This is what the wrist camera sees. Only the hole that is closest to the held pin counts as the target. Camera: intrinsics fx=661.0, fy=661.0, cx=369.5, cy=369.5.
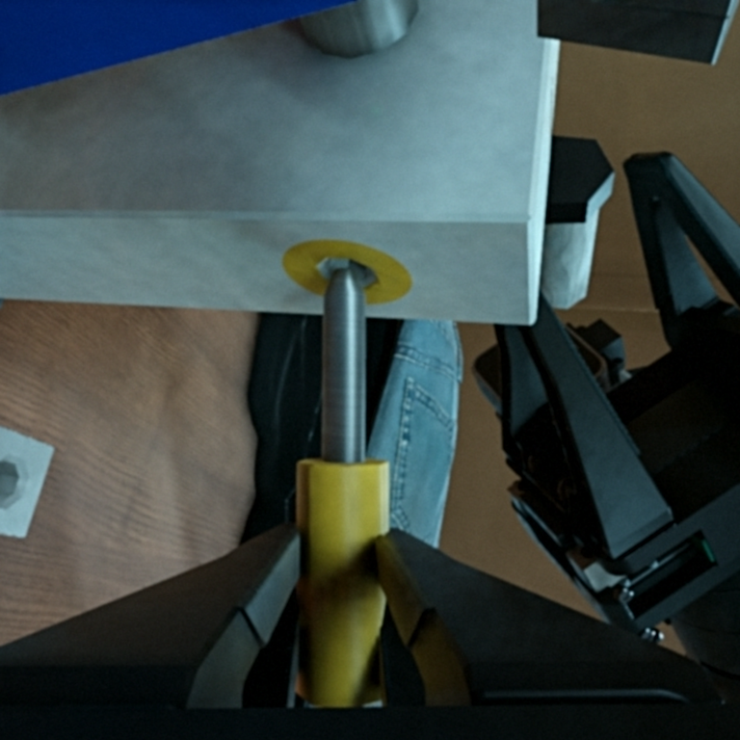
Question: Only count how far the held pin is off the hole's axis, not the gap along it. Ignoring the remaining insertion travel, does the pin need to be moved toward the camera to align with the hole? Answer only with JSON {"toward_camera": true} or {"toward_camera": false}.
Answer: {"toward_camera": false}
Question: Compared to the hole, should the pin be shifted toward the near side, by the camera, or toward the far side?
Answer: Toward the far side, 4.6 mm.
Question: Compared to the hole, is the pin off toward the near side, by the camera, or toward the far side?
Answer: Toward the near side, 4.6 mm.
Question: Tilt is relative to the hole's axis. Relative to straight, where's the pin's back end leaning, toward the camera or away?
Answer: It's leaning away from the camera.
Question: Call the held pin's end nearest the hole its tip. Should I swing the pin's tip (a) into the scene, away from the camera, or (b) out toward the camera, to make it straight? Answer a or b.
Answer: a
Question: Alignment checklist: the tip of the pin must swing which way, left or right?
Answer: right
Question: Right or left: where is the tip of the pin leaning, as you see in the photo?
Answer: left
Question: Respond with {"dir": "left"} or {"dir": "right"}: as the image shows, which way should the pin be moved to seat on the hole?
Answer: {"dir": "right"}
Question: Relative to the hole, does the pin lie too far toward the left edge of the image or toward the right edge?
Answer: It lies too far toward the left edge.
